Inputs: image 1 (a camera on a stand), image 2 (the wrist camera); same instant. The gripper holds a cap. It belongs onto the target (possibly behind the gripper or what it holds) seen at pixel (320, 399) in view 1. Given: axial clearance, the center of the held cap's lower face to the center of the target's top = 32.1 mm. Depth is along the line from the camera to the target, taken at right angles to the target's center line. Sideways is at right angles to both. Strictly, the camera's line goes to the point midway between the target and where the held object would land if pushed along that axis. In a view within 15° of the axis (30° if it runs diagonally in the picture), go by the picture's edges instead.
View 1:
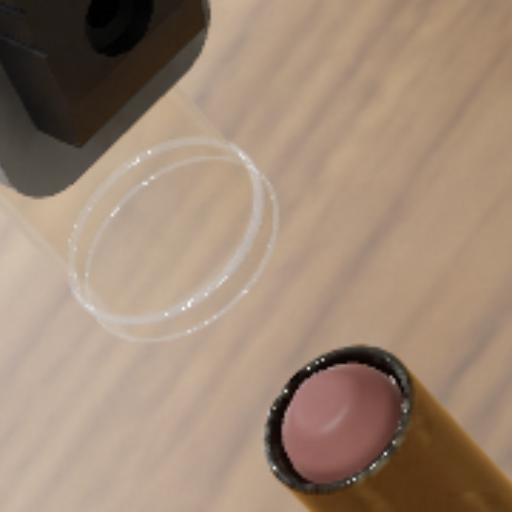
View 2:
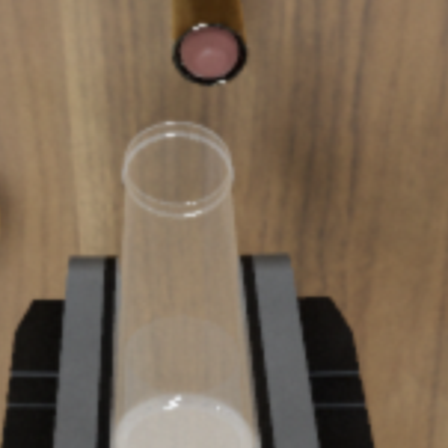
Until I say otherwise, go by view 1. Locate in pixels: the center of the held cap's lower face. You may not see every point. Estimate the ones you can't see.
(182, 249)
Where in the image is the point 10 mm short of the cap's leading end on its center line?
(122, 183)
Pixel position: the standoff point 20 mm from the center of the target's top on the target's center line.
(210, 283)
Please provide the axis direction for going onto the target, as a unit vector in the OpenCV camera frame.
[0.41, 0.57, 0.71]
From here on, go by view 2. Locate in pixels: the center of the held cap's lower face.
(177, 163)
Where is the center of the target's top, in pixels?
(210, 64)
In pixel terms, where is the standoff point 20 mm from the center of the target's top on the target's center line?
(214, 126)
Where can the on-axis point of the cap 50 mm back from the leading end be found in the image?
(183, 428)
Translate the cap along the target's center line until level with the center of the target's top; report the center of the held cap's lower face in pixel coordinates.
(175, 58)
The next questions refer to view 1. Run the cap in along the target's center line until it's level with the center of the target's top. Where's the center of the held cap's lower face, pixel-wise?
(363, 440)
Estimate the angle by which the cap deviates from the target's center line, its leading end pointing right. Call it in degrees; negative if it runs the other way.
-1
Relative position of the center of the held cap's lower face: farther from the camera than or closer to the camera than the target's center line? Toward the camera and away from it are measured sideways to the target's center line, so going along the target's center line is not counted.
closer
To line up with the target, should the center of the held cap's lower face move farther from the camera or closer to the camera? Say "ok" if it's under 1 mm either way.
farther
